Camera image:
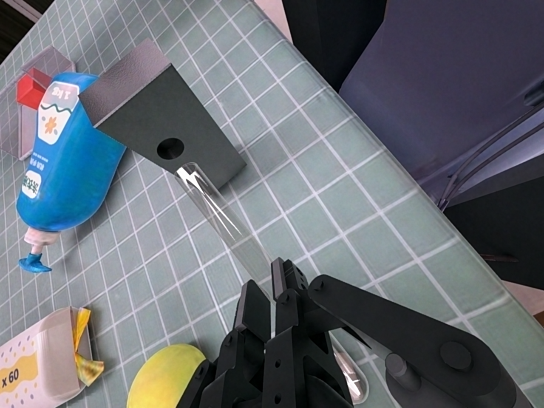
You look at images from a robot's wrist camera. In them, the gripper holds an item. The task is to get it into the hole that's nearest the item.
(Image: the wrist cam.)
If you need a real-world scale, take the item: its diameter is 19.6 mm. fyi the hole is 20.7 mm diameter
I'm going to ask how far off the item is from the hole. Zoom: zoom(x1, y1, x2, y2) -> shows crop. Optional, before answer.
zoom(130, 130, 280, 280)
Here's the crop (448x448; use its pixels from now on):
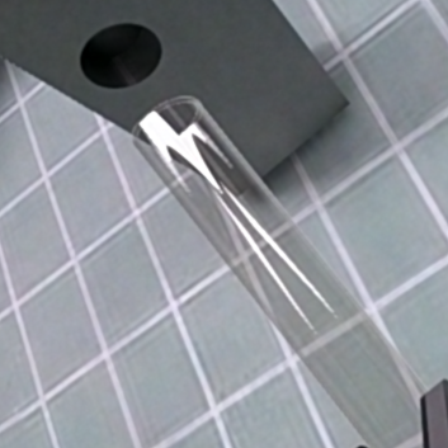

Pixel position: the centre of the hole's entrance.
(122, 57)

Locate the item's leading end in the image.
(166, 122)

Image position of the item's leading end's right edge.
(199, 101)

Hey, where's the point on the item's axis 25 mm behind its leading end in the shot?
(225, 197)

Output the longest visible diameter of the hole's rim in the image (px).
84

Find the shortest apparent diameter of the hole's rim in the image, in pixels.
64

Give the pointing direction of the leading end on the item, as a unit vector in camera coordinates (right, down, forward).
[-0.63, -0.77, 0.10]

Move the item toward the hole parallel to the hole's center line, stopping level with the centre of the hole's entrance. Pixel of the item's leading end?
(128, 66)

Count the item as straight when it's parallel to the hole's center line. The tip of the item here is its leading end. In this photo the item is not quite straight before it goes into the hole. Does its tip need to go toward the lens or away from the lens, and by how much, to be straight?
Away from the lens, 14°

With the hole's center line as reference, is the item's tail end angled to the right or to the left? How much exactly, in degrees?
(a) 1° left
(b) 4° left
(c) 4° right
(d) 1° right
c

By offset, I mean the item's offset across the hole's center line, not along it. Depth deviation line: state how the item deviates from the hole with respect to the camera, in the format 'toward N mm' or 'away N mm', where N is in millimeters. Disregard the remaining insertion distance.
away 3.5 mm

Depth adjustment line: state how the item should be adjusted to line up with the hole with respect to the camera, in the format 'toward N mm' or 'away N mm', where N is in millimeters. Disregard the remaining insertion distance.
toward 3.5 mm
